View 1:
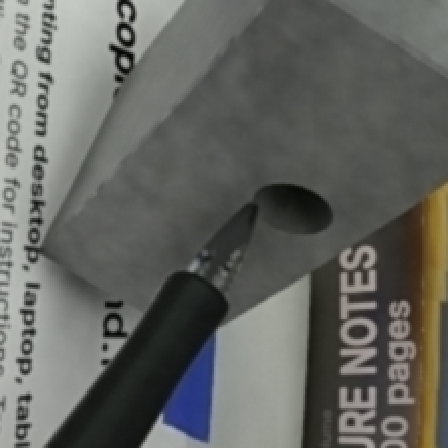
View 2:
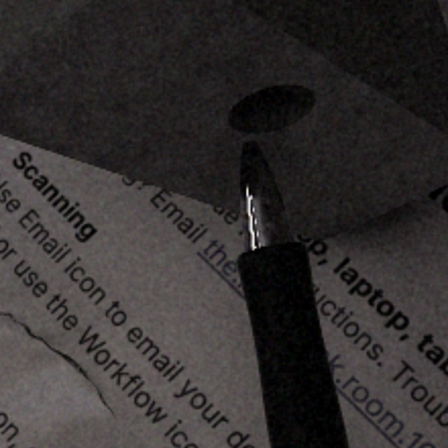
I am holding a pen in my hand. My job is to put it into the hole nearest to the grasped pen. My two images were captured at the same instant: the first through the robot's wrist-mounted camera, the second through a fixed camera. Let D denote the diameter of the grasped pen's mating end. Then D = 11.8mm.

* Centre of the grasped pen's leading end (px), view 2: [249, 143]
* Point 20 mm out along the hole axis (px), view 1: [261, 307]
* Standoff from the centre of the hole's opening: 2 mm
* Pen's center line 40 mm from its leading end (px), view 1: [125, 401]
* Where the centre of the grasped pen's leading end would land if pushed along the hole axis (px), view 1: [257, 196]
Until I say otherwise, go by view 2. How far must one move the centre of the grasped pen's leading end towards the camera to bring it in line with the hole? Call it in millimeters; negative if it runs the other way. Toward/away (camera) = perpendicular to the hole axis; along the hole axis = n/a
+5
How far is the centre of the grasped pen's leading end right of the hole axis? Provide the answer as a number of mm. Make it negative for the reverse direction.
-5
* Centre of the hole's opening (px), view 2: [271, 110]
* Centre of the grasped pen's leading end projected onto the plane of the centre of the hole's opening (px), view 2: [246, 131]
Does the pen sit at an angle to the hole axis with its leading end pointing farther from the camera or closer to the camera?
Closer
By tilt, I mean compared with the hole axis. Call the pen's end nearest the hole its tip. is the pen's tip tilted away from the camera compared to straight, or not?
no
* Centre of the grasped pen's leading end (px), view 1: [253, 206]
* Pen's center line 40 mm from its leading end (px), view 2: [297, 384]
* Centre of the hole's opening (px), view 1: [292, 209]
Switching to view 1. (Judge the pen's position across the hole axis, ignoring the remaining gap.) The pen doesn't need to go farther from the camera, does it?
Yes, it does.
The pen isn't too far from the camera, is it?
No, it isn't.
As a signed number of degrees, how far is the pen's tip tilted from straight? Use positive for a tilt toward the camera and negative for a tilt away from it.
+6°
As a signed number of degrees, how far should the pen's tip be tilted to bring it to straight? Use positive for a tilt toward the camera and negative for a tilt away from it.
-6°
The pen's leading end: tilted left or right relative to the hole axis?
Right
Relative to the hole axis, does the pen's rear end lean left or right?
Left
